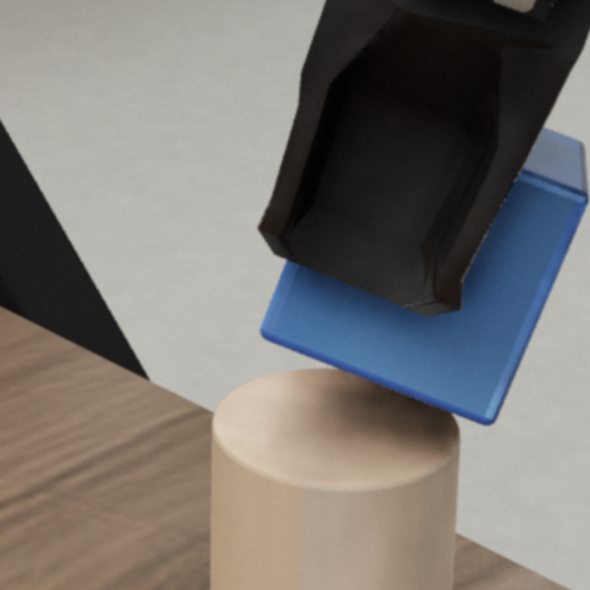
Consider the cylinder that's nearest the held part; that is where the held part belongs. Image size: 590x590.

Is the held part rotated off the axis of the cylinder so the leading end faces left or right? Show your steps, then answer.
Leading end at (381, 348)
10 mm back along its center line: (412, 271)
If it were straight, that would be at (385, 271)
The difference has a component of 27.6 px right
At about 8.78 px/mm, that's 27.6 / 8.78 = 3.1 mm
Its upper end leans asin(3.1 / 10) = 18° that way, so its leading end points left
Final answer: left
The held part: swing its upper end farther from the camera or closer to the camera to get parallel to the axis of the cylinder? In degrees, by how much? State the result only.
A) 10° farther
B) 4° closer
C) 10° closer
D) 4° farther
C
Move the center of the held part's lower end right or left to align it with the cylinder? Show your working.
Leading end at (381, 348), cylinder at (335, 423)
Gap along the axis ≈ 8.2 mm
Pushed straight on, it lands at (378, 409)
Its miss has a component of 42.7 px right
Scale that way ≈ 8.61 px/mm
Offset = 42.7 / 8.61 = 5.0 mm
Final answer: left
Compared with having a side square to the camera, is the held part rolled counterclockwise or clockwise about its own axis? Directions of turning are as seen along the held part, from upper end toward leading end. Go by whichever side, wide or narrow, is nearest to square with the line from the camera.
counterclockwise
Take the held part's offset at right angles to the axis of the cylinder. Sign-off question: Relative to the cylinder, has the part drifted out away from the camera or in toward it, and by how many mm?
Out away from the camera, 3.9 mm
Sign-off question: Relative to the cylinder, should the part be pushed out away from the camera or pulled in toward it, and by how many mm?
In toward the camera, 3.9 mm
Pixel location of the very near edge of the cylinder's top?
(331, 486)
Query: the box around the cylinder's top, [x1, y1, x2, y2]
[212, 366, 460, 486]
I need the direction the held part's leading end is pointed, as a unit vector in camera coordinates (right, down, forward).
[-0.31, 0.91, 0.28]
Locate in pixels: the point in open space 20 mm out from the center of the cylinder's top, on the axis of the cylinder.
(341, 269)
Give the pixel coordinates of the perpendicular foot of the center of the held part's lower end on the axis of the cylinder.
(337, 361)
